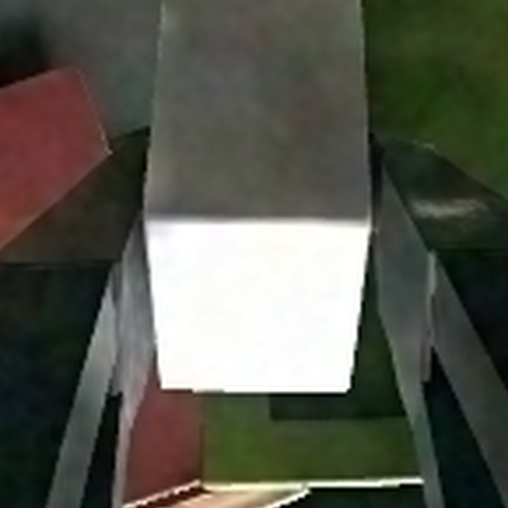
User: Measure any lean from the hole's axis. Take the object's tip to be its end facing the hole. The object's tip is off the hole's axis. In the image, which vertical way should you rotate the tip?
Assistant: Up
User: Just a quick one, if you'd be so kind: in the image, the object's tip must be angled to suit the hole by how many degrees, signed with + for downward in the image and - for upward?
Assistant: -21°
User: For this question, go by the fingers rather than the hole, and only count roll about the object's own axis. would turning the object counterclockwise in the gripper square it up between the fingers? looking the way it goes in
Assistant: yes
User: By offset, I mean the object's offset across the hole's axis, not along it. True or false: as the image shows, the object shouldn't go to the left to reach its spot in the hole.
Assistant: True
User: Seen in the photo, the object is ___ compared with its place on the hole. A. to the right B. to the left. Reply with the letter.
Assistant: B
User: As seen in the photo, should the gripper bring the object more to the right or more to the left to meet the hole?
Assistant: It should bring it more to the right.
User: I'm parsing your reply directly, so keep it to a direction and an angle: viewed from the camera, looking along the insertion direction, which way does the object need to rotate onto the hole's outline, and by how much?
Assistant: counterclockwise 2°
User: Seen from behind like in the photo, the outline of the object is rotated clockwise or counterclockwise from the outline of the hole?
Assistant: clockwise
